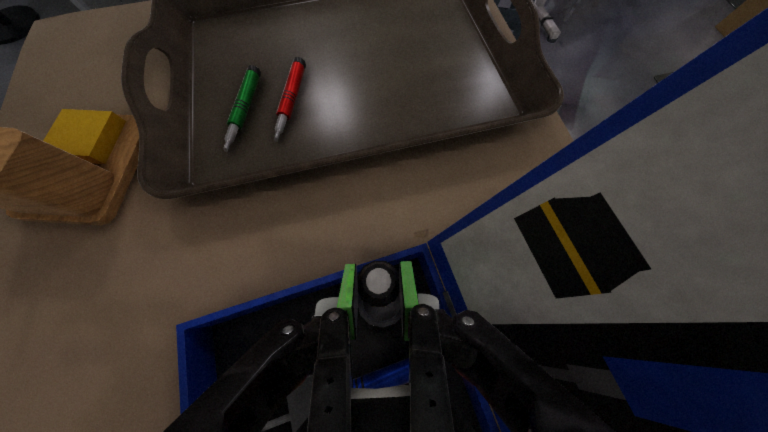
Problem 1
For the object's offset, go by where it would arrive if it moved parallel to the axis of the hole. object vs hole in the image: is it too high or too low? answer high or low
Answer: high
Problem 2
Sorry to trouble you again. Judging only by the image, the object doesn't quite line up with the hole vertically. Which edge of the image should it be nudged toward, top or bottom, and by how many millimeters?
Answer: Bottom, 9.7 mm
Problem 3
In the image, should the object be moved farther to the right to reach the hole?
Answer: Yes
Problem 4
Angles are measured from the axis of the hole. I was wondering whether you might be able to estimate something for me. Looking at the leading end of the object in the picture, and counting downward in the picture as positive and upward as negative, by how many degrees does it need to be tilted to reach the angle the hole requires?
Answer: -3°
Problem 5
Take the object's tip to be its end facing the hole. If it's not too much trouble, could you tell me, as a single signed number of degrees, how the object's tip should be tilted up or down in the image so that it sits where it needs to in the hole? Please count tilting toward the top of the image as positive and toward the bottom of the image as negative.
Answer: +3°
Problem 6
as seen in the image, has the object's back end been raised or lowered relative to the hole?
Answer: it's been raised.
